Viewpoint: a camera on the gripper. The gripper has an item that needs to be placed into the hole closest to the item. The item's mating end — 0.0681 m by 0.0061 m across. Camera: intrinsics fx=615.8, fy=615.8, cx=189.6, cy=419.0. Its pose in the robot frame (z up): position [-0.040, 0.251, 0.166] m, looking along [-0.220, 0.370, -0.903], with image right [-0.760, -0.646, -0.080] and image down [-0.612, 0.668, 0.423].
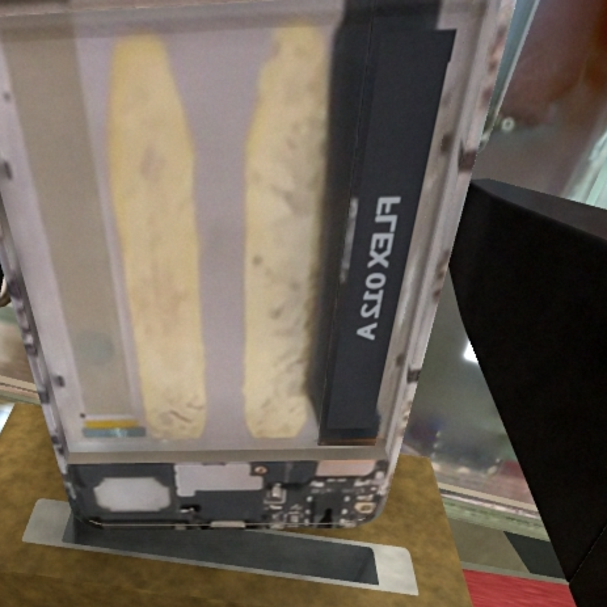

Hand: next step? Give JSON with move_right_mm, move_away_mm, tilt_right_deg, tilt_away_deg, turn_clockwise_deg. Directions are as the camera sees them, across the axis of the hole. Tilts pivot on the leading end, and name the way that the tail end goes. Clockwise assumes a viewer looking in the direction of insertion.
{"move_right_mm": 0.2, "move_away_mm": -1.9, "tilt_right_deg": 8, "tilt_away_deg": 4, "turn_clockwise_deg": 4}
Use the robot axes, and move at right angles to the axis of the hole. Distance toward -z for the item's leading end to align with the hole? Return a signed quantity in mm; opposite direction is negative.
-1.8
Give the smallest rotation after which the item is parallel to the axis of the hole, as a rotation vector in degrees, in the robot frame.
[4, 0, -8]
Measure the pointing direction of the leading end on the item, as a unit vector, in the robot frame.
[-0.64, 0.70, -0.30]
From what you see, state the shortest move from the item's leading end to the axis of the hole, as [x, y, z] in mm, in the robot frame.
[-0.3, 0.4, 1.8]
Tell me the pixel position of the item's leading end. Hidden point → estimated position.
(225, 519)
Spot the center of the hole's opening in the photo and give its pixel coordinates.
(221, 544)
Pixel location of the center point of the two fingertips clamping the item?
(212, 225)
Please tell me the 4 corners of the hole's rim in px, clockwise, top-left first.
(72, 506), (373, 547), (379, 585), (61, 542)
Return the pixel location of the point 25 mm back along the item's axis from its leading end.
(223, 442)
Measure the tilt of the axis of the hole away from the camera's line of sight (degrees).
39
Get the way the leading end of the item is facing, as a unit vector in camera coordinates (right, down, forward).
[0.06, 0.73, 0.68]
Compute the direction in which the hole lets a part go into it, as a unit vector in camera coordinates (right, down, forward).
[-0.09, 0.75, 0.65]
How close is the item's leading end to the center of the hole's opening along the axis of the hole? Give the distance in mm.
6.8 mm
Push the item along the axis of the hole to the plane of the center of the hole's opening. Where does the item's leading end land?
(221, 538)
